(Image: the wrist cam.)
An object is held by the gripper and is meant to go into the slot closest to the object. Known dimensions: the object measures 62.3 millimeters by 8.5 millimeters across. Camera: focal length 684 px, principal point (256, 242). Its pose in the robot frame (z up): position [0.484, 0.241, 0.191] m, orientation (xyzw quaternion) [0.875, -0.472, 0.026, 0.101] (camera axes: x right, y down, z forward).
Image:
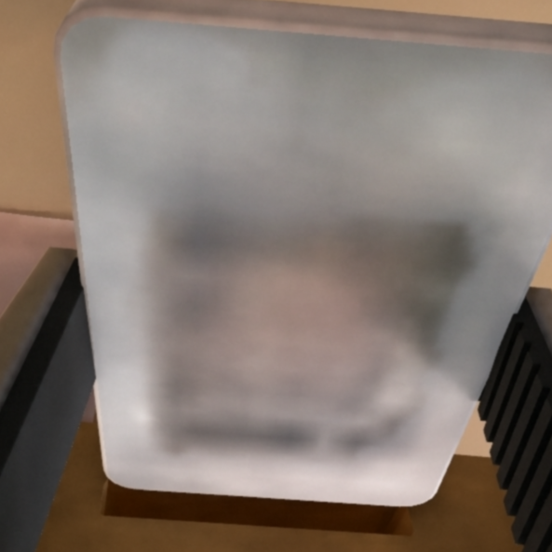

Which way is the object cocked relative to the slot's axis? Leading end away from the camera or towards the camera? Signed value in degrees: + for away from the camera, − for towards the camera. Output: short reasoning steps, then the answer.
If it were straight, the object would be seen about 38° from end-on
It's seen about 32° from end-on
Its back end leans 38 - 32 = 6° towards the camera, so its leading end points away from the camera
So: 6
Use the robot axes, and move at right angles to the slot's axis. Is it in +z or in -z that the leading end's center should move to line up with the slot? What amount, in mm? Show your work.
Move right ≈ 0.2 mm, along [0.26, -0.92, 0.31]
Move away from the camera ≈ 0.1 mm, along [0.53, -0.13, -0.84]
z: 0.2 × 0.31 + 0.1 × -0.84 = 0.0 mm
So: 0.0 mm
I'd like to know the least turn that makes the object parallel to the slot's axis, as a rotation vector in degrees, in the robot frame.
[1, 5, -6]
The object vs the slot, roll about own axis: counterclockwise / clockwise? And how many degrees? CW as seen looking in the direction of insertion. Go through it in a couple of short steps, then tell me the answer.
Across its leading end, its midline runs from (119, 471) to (416, 490)
Matched to the slot, that would run from (117, 480) to (414, 481)
So it's rolled about 4° clockwise
So: 4 degrees clockwise
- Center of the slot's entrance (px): (261, 504)
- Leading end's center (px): (268, 480)
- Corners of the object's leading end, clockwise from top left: (123, 452), (413, 472), (419, 510), (115, 490)
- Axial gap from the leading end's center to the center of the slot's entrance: 8.0 mm
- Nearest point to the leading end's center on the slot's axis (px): (269, 480)
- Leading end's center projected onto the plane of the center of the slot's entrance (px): (260, 505)
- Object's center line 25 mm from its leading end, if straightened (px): (298, 393)
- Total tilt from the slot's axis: 8 degrees
